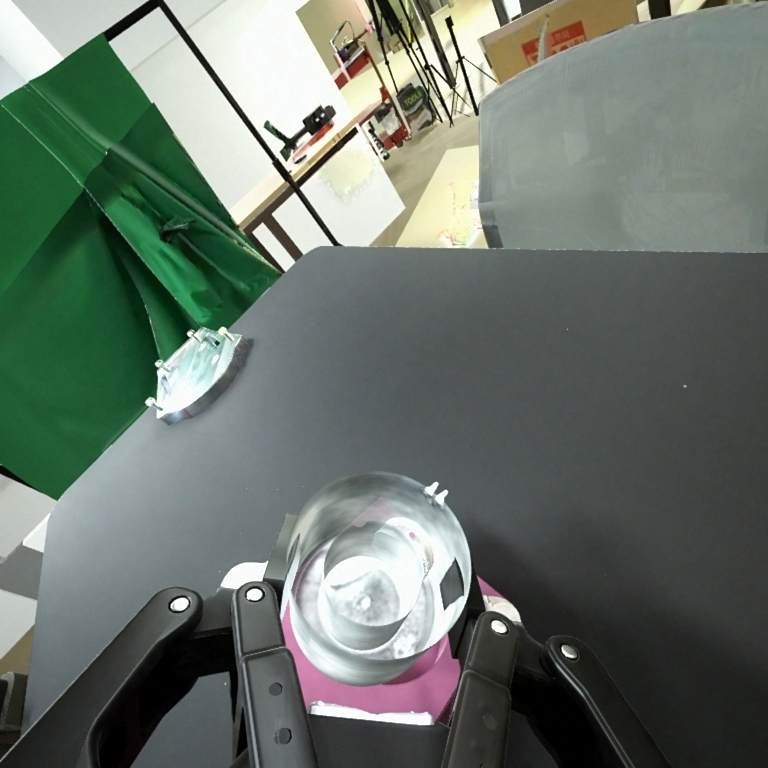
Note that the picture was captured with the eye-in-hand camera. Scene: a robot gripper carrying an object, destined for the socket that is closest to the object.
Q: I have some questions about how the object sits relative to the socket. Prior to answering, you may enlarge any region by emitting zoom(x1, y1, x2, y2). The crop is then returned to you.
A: zoom(110, 378, 500, 768)
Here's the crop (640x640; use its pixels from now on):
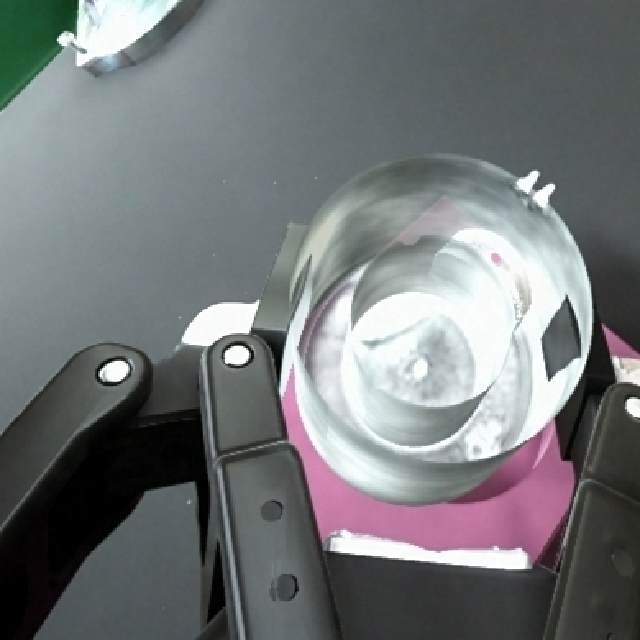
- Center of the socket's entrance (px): [454, 377]
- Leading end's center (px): [415, 364]
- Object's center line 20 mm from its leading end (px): [425, 336]
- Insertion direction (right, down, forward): [-0.14, 0.77, 0.62]
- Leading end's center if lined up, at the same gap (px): [467, 338]
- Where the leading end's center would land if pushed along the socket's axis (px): [405, 403]

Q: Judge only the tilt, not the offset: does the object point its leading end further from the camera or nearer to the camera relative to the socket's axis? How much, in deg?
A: Further, 6°

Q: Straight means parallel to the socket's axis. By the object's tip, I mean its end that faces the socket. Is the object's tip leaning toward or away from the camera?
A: It's leaning away from the camera.

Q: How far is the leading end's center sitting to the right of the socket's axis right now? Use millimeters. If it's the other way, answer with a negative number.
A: -11

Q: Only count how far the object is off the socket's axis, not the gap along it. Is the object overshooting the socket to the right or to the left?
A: left

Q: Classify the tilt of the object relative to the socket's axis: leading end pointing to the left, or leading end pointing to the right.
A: Left

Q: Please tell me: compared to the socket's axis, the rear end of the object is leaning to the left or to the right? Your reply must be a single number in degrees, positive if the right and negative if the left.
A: +3

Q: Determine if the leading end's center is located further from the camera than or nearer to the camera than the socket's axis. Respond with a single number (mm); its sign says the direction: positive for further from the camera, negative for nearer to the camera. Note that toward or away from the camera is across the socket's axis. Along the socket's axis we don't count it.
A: -11

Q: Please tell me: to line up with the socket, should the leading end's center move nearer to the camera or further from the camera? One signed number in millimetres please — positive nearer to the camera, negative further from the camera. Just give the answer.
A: -11
